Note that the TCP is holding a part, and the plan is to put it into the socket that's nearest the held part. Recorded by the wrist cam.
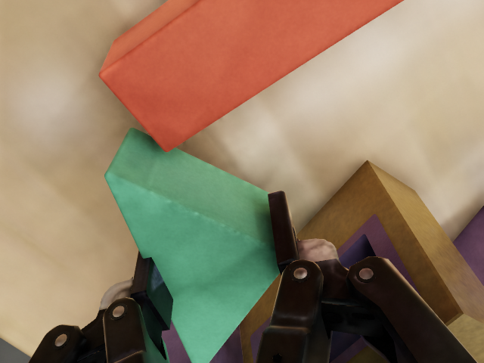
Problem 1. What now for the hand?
Swing the part's tail end 10° toward the viewer, pivoting on its leading end. Move the part 9.4 mm toward the viewer. Then slide it straight in.
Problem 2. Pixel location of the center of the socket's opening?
(319, 321)
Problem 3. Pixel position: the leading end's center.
(243, 288)
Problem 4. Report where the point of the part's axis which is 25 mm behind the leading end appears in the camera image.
(190, 265)
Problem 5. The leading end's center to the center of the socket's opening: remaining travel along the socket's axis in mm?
35.9 mm
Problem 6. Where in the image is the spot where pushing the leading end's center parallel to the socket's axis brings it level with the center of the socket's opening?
(307, 315)
